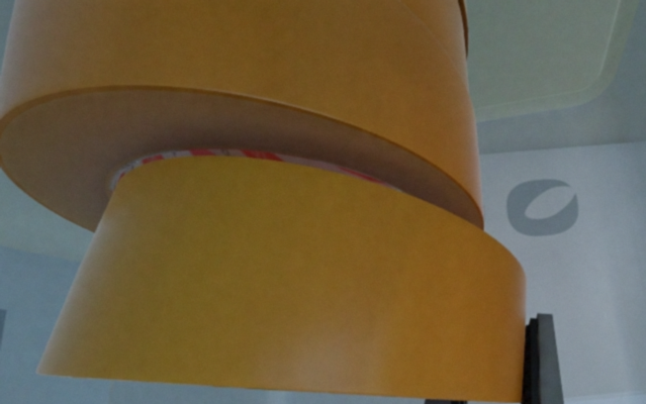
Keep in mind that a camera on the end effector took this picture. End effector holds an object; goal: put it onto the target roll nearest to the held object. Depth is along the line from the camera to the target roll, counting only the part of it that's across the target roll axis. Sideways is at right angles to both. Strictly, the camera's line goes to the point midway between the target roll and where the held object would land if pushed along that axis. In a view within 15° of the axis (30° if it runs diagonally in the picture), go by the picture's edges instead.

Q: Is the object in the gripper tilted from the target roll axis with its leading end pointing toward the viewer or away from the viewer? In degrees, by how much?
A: Away, 0.8°
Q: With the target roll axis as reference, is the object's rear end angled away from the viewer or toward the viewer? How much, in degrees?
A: Toward, 0.8°
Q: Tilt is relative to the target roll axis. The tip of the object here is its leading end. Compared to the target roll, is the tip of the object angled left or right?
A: Right.
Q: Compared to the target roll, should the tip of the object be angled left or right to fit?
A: Left.
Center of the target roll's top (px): (314, 236)
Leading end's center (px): (365, 275)
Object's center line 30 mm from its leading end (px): (347, 372)
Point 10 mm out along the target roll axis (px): (314, 268)
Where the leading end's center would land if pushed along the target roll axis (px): (364, 241)
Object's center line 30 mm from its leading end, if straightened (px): (367, 372)
